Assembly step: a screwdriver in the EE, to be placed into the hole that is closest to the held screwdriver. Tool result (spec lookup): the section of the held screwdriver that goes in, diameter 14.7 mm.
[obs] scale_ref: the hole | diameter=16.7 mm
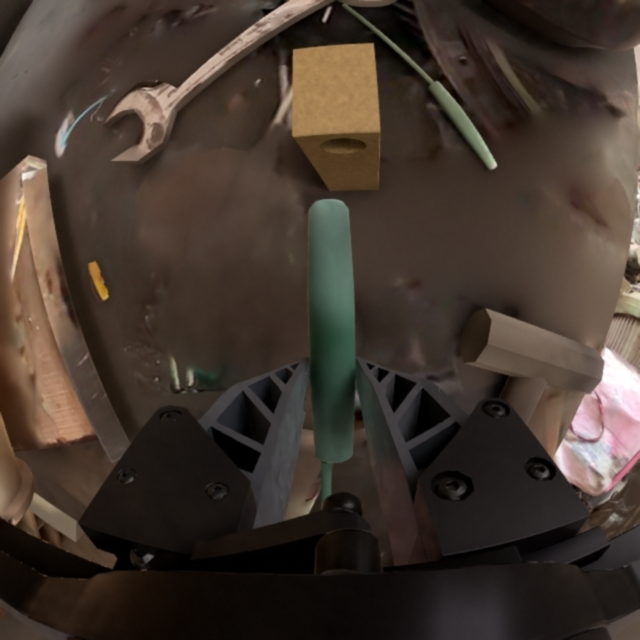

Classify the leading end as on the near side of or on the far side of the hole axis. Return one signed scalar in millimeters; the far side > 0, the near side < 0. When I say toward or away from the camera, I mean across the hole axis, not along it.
0.0
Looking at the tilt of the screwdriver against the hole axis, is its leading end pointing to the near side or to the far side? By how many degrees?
Far side, 7 degrees
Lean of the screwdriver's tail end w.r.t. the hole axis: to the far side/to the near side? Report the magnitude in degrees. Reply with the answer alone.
Near side, 7 degrees
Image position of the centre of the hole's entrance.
(343, 146)
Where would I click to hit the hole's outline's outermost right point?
(366, 146)
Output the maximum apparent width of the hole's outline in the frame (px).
47 px
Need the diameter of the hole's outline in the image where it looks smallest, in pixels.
15 px
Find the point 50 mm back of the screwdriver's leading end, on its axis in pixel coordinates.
(331, 343)
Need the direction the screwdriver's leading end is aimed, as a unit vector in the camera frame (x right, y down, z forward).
[-0.02, -1.00, -0.05]
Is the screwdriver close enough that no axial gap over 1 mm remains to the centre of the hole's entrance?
No
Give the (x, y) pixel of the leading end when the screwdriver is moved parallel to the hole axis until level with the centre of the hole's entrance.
(327, 146)
